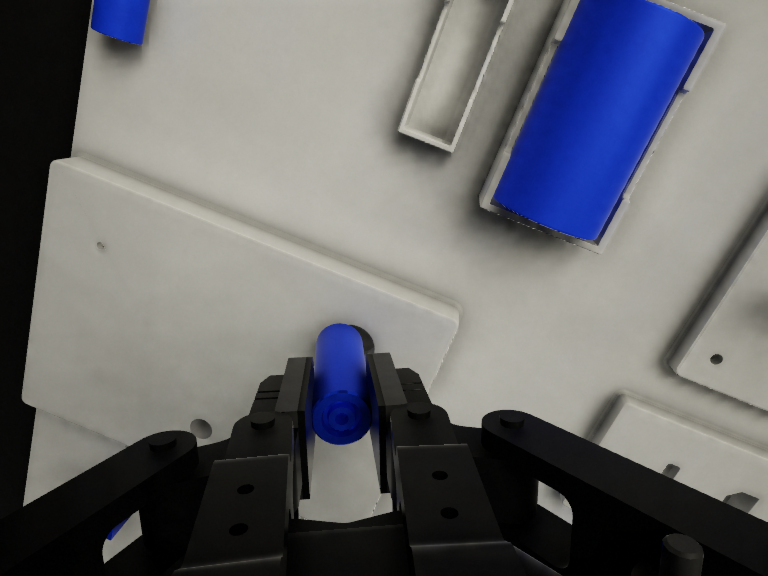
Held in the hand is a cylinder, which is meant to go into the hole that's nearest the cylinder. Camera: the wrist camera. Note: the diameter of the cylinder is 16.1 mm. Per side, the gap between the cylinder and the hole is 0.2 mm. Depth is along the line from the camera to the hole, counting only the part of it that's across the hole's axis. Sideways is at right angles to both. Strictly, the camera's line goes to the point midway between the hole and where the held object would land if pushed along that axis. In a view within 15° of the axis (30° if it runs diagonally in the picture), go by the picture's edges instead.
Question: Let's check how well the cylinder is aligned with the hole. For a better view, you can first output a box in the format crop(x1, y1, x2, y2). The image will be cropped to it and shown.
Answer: crop(190, 270, 370, 450)
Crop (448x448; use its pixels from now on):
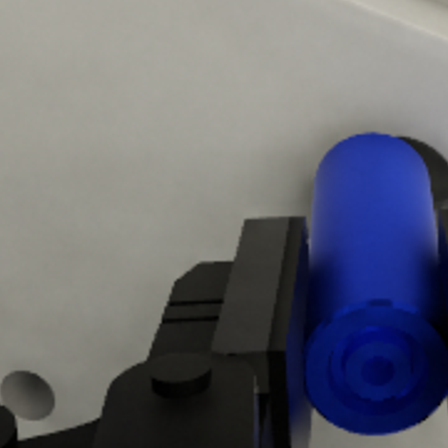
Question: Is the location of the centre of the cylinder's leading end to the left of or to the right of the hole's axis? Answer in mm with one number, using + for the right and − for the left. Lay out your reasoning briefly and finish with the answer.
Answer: Leading end at (371, 185), hole at (399, 191)
Gap along the axis ≈ 3.0 mm
Pushed straight in, it lands at (376, 176)
Its miss has a component of 27.6 px to the left
Scale that way ≈ 7.07 px/mm
Offset = 27.6 / 7.07 = 3.9 mm
Answer: -3.9
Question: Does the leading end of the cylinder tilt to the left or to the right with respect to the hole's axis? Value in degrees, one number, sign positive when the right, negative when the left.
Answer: -12
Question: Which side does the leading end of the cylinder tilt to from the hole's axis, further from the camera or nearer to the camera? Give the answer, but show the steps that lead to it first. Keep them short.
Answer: Leading end at (371, 185)
30 mm back along its center line: (375, 285)
If it were straight, that would be at (313, 293)
The difference has a component of 30.3 px nearer to the camera
At about 7.27 px/mm, that's 30.3 / 7.27 = 4.2 mm
Its tail end leans asin(4.2 / 30) = 8° that way, so its leading end points further from the camera
Answer: further
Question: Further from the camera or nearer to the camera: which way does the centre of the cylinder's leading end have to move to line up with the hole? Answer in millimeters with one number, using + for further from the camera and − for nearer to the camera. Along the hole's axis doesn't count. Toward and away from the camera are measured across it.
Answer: 0.5
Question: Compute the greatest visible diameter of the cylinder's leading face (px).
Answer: 116
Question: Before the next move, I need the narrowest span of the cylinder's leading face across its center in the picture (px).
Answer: 106
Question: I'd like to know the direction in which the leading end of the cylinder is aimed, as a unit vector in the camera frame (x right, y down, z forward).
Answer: [-0.09, -0.29, 0.95]
